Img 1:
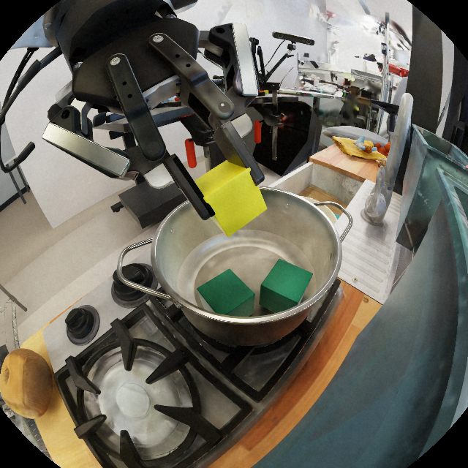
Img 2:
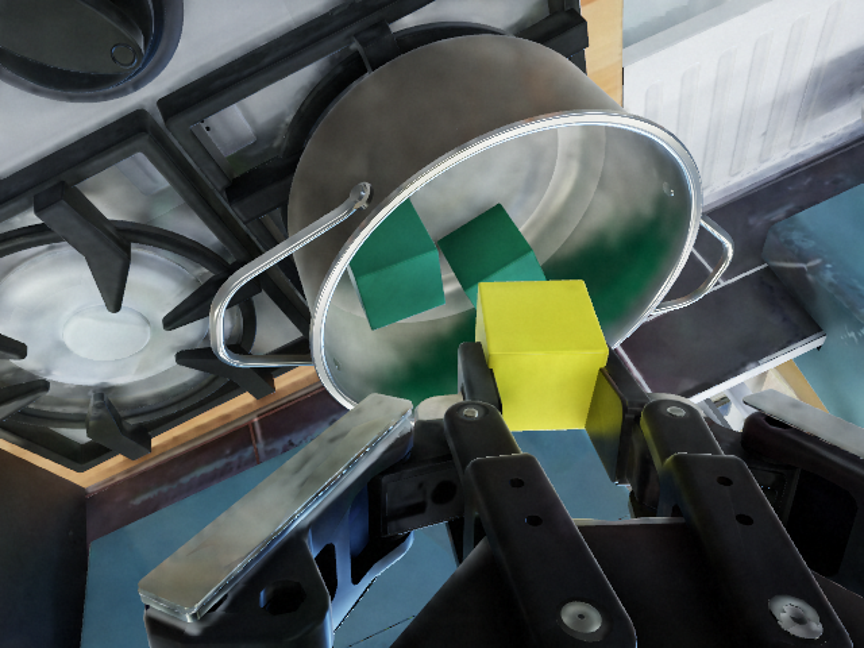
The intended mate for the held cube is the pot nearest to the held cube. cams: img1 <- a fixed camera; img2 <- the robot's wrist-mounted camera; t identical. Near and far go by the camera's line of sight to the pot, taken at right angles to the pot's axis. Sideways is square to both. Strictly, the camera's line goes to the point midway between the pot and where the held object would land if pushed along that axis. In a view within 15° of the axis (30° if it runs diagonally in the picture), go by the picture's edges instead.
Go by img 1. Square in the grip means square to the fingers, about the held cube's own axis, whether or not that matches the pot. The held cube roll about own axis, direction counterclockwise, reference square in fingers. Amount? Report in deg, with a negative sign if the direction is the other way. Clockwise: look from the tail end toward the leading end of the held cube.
+0.9

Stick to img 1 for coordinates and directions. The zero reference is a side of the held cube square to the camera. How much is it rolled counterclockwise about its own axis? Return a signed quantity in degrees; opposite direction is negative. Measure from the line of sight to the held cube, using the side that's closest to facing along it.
+13.4

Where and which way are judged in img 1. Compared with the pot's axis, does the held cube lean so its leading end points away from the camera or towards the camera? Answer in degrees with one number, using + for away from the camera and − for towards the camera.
+0.5

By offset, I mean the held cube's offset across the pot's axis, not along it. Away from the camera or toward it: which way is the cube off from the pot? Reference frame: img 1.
away

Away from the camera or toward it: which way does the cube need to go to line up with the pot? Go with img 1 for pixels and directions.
toward

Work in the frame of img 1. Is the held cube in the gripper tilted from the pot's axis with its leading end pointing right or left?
right

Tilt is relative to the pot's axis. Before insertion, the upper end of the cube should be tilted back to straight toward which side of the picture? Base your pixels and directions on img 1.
Right
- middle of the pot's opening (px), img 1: (246, 231)
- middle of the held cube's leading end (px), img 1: (237, 213)
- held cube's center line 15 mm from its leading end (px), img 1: (227, 195)
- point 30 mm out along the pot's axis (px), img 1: (245, 192)
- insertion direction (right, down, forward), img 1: [0.04, 0.73, 0.68]
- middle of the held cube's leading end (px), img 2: (526, 320)
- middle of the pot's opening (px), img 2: (515, 300)
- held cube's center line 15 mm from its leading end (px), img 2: (534, 356)
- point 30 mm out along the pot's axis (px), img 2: (560, 375)
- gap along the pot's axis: 12.4 mm
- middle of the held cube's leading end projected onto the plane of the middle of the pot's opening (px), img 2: (508, 290)
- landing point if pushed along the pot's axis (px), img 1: (237, 228)

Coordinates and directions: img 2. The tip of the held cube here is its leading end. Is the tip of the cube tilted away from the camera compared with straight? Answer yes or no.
yes

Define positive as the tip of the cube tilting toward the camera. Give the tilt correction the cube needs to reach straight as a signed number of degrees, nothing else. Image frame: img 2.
17.8
